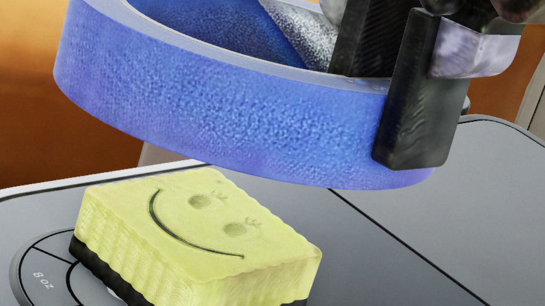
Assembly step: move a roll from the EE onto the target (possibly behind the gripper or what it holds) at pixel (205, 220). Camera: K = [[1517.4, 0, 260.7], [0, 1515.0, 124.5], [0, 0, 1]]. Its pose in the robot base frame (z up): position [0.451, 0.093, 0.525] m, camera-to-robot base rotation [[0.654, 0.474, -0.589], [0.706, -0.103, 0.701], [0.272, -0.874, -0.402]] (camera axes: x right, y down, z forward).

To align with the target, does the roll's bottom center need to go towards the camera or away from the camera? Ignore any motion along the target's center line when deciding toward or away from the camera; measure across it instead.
away
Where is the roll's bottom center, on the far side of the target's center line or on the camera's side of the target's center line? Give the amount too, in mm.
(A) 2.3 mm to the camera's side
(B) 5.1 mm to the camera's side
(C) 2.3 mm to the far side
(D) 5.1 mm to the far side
B
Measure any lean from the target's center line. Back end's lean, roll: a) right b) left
b
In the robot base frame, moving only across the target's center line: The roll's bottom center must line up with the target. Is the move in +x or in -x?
-x
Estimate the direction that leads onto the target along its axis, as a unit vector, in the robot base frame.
[0.00, 0.00, -1.00]
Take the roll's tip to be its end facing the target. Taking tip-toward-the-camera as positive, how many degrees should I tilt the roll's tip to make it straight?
-8 degrees
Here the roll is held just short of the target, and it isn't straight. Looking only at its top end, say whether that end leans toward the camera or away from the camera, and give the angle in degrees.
Away from the camera, 8°
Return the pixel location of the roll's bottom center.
(245, 114)
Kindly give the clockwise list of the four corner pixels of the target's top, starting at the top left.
(78, 186), (212, 164), (330, 254), (196, 287)
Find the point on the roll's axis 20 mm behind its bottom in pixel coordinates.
(264, 42)
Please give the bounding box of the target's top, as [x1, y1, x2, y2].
[78, 164, 330, 287]
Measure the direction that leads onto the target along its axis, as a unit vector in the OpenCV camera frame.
[-0.27, 0.87, 0.40]
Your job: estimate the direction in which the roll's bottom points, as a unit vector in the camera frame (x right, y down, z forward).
[-0.25, 0.93, 0.27]
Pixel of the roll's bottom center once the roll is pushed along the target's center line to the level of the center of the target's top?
(209, 231)
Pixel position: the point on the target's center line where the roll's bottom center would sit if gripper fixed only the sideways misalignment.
(240, 104)
